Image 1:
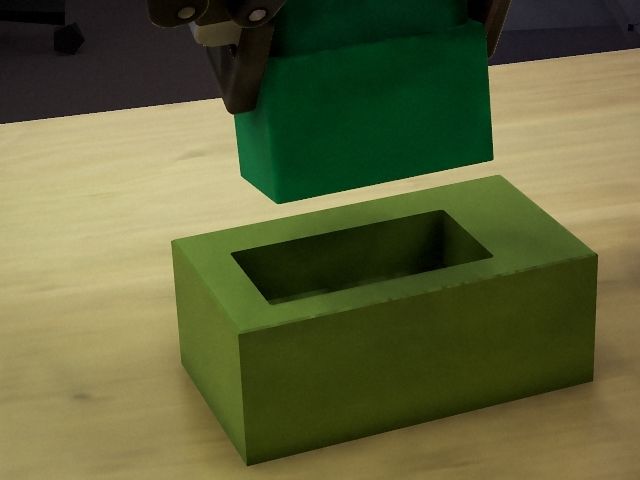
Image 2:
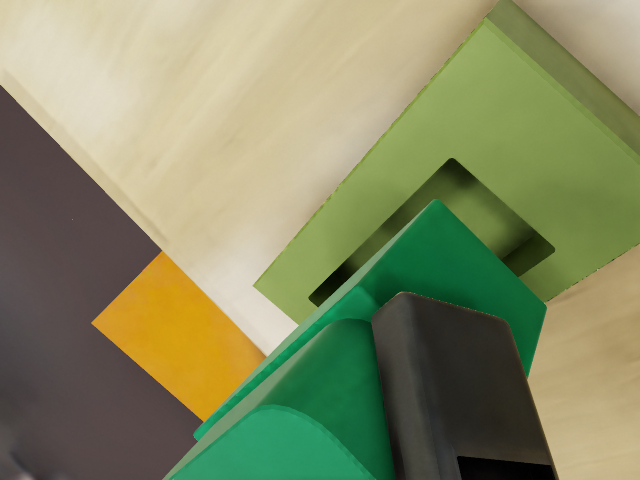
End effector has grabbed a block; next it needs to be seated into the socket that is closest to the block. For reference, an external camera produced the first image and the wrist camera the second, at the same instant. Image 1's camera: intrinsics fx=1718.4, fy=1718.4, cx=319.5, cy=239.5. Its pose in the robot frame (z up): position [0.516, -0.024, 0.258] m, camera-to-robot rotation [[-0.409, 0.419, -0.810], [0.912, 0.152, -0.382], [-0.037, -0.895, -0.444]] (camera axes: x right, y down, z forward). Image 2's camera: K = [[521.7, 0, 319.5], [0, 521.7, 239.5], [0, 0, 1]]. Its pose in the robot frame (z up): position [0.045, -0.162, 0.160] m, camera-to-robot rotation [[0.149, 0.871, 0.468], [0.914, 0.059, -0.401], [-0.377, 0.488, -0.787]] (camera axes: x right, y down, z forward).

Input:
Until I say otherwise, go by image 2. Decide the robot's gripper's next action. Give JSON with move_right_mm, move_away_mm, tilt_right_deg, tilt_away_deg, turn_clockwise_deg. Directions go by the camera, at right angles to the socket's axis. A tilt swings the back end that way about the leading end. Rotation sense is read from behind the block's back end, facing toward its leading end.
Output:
{"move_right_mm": 0.0, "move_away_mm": 2.9, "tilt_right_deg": 7, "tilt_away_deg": 3, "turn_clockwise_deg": 0}
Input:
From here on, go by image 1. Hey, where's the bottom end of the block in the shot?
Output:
(366, 168)
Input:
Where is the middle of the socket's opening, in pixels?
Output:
(361, 254)
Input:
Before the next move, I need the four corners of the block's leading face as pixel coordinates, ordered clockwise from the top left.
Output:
(239, 175), (446, 134), (495, 160), (277, 205)
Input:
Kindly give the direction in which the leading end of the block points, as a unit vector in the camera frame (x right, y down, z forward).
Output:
[0.09, 0.94, 0.33]
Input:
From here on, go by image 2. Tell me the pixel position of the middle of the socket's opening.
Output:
(415, 277)
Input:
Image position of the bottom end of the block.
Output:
(394, 327)
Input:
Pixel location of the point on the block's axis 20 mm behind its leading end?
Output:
(358, 378)
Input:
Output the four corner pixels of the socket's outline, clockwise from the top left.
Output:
(306, 298), (451, 156), (557, 250), (388, 367)
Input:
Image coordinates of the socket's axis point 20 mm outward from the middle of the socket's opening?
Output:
(396, 321)
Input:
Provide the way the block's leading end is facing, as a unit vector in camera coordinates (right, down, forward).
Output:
[0.48, -0.40, 0.78]
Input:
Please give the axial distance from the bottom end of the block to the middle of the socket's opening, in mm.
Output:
25.4
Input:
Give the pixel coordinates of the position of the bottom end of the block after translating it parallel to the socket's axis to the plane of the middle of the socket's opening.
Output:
(418, 269)
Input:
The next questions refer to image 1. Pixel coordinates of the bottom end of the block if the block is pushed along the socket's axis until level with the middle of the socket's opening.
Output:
(368, 251)
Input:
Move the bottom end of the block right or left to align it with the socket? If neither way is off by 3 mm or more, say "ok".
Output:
ok
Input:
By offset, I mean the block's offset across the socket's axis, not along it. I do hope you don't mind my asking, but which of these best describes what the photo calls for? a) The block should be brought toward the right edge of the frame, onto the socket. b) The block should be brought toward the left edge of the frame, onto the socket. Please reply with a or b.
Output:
b
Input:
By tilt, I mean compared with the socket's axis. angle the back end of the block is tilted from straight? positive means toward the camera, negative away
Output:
-7°
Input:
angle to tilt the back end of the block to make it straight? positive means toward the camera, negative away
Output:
+7°
